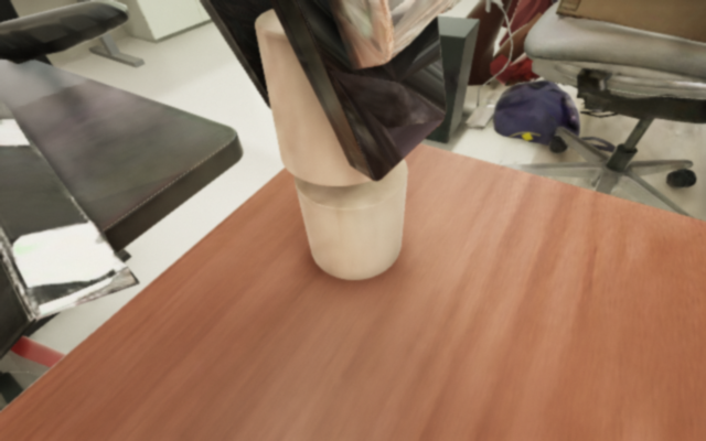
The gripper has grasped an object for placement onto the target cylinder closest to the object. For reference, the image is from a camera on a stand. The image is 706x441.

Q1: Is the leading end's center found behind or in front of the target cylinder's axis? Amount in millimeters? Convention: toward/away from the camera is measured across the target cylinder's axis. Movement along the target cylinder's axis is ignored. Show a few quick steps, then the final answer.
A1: Leading end at [340, 150], target cylinder at [350, 168]
Gap along the axis ≈ 4.3 mm
Pushed straight on, it lands at [341, 164]
Its miss has a component of 4.6 px away from the viewer
Scale that way ≈ 2.42 px/mm
Offset = 4.6 / 2.42 = 1.9 mm
Answer: 1.9 mm behind

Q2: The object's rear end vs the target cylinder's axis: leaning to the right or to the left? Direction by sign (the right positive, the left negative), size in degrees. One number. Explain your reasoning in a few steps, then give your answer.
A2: Leading end at [340, 150]
10 mm back along its center line: [337, 112]
If it were straight, that would be at [335, 113]
The difference has a component of 2.2 px to the right
At about 4.43 px/mm, that's 2.2 / 4.43 = 0.5 mm
Its rear end leans asin(0.5 / 10) = 3° that way, so its leading end points to the left
Answer: 3

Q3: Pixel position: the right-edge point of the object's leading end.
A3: [398, 147]

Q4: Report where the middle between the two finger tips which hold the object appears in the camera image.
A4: [348, 116]

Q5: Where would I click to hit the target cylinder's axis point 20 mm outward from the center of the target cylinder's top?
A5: [343, 92]

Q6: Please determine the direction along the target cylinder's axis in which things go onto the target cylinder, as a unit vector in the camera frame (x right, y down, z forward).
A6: [0.07, 0.68, 0.73]

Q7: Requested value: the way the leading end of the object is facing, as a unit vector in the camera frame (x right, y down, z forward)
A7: [0.02, 0.71, 0.70]
